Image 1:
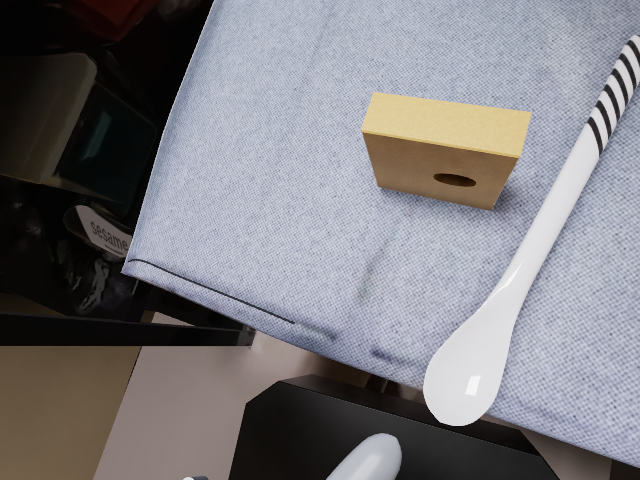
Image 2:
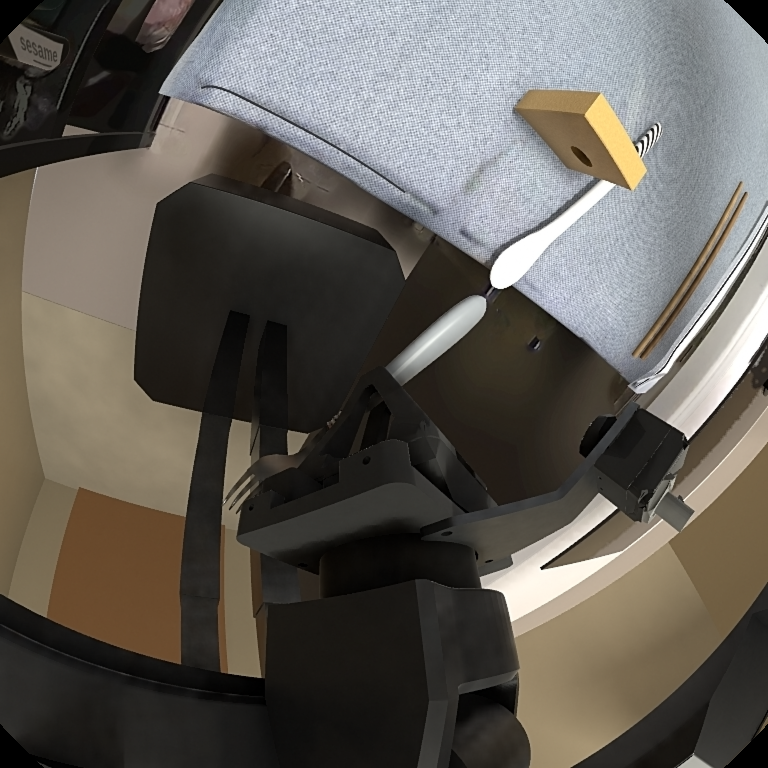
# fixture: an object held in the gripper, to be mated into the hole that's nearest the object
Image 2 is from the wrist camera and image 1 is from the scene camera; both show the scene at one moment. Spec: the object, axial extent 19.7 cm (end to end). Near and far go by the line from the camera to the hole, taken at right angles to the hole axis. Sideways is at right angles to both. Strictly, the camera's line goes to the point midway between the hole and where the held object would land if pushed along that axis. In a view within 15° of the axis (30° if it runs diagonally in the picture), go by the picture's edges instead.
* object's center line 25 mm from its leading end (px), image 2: [451, 327]
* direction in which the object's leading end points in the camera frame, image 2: [0.76, -0.65, -0.06]
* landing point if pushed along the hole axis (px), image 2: [587, 162]
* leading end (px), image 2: [485, 298]
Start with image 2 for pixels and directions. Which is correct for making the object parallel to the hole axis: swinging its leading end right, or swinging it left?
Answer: left
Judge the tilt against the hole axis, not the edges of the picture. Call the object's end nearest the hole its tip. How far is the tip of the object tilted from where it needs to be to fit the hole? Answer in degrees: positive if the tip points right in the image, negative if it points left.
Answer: +11°
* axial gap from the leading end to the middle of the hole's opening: 100 mm
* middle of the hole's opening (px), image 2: [581, 156]
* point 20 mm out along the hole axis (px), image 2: [562, 182]
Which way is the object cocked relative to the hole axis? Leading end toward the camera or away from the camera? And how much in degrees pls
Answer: 23° away
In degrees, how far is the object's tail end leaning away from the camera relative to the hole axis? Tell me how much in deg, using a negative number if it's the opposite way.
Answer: -23
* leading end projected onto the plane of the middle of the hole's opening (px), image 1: [466, 180]
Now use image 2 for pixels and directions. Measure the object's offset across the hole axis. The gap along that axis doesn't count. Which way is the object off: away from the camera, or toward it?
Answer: away
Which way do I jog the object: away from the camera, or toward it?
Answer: toward
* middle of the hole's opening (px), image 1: [454, 180]
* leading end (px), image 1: [396, 437]
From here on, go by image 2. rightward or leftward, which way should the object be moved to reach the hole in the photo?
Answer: leftward
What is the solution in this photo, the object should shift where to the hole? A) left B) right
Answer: A
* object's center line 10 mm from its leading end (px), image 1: [377, 460]
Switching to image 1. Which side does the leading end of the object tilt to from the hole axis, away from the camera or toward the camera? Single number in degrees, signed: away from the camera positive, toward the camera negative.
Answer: +10
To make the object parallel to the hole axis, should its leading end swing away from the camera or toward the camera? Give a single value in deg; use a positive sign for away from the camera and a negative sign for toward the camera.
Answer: -10
